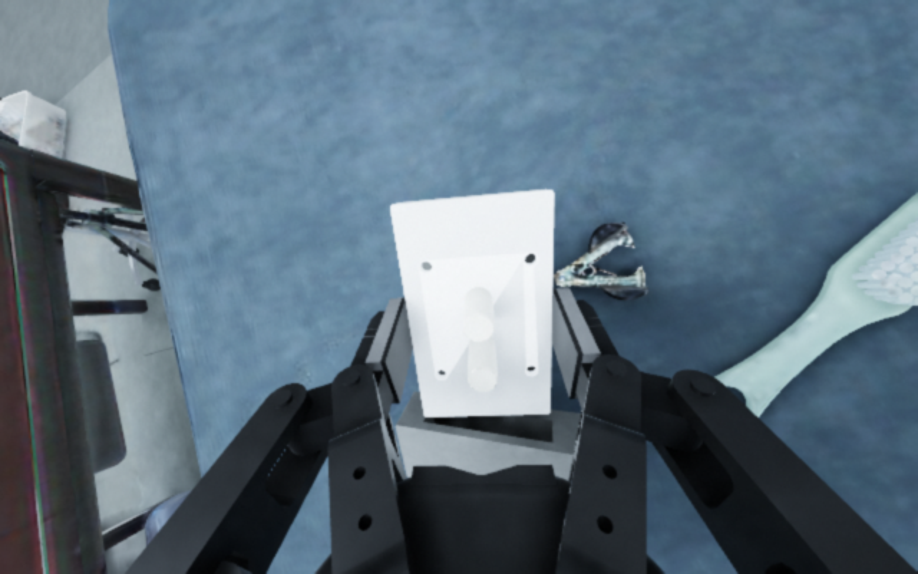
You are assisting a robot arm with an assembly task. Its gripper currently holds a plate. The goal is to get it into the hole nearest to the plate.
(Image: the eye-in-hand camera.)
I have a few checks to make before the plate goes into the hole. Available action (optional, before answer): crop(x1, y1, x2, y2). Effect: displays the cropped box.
crop(220, 130, 650, 560)
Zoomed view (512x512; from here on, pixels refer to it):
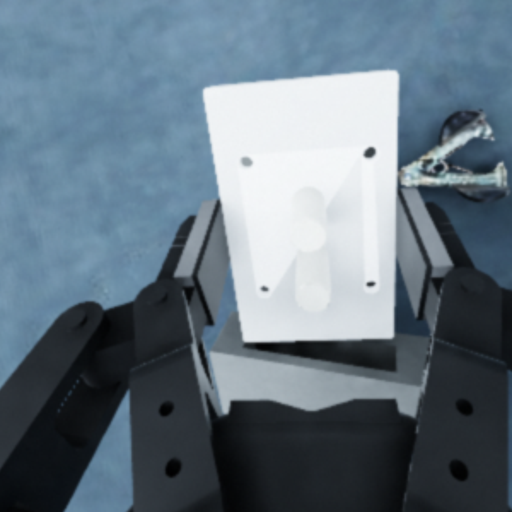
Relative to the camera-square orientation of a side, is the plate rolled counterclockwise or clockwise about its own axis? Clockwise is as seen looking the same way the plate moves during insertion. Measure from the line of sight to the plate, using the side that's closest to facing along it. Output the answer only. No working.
Clockwise
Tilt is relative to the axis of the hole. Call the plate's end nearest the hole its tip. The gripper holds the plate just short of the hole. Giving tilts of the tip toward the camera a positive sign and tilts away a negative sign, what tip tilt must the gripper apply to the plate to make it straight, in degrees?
-4°
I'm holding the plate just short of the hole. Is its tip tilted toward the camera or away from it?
Toward the camera.
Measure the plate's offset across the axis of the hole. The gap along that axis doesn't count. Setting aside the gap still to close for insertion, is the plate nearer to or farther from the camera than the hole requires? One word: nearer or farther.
farther
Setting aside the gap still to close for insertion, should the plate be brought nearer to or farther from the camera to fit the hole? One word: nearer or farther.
nearer
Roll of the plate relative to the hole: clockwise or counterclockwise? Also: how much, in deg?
12 degrees counterclockwise
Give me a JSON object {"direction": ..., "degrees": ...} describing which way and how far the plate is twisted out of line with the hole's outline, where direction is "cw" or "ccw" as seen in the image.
{"direction": "ccw", "degrees": 12}
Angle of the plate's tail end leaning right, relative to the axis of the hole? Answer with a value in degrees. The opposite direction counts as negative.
0
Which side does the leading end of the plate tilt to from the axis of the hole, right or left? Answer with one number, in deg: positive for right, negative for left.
0
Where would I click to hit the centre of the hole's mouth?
[318, 347]
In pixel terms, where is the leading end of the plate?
[317, 331]
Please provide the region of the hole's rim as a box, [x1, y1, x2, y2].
[242, 325, 397, 372]
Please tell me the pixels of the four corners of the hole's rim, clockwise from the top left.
[252, 325], [397, 346], [397, 372], [242, 347]
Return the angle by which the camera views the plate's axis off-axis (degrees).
48
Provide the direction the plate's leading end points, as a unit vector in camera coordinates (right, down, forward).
[0.09, 0.94, 0.33]
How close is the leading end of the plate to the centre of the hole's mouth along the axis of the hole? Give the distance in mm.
4.3 mm
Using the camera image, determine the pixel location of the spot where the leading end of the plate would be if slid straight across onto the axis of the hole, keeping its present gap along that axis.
[317, 339]
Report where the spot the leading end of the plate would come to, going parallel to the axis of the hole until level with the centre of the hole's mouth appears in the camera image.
[317, 339]
